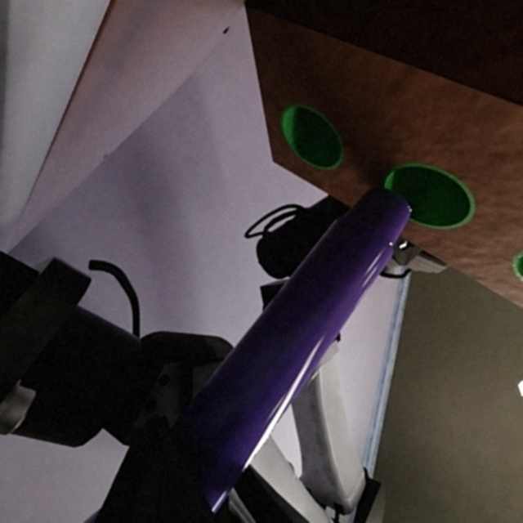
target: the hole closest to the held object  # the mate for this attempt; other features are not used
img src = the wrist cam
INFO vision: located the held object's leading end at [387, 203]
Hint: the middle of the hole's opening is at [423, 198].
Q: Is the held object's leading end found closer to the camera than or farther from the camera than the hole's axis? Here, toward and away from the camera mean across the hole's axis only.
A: Farther

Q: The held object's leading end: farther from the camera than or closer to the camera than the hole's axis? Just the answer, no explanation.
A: Farther

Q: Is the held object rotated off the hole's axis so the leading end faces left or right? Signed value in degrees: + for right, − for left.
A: -1

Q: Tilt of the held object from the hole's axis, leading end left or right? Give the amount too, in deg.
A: Left, 1°

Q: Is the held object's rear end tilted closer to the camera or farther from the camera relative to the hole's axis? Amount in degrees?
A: Closer, 1°
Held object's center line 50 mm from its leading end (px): [330, 281]
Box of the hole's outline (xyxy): [384, 166, 470, 226]
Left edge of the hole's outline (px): [386, 178]
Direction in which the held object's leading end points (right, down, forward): [0.62, -0.77, 0.16]
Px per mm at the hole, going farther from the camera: 1.5
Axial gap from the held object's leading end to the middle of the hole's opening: 5.1 mm
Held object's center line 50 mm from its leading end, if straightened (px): [328, 280]
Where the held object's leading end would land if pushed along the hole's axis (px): [393, 196]
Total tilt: 1°
